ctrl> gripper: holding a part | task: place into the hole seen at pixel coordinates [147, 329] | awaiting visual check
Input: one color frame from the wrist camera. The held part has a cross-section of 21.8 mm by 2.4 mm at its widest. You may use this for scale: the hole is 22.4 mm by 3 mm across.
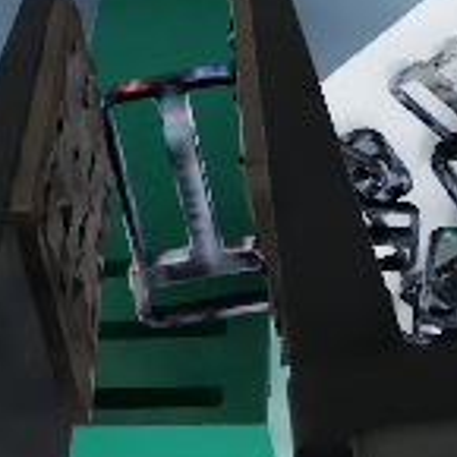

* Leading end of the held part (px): (221, 313)
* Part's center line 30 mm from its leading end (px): (175, 117)
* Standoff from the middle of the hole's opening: 5.2 mm
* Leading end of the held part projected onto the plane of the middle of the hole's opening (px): (228, 338)

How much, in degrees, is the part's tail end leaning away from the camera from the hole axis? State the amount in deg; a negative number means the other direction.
+13

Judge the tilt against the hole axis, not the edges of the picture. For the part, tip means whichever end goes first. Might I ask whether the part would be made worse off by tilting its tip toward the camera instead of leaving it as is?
Yes

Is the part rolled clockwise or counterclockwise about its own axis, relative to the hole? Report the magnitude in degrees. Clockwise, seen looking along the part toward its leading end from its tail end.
Counterclockwise, 9 degrees

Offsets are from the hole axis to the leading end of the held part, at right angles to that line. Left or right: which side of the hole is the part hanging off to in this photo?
right

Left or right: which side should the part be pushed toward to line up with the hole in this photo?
left

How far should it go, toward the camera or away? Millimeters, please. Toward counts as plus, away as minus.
-5.3 mm

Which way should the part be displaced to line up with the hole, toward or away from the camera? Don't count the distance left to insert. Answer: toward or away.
away
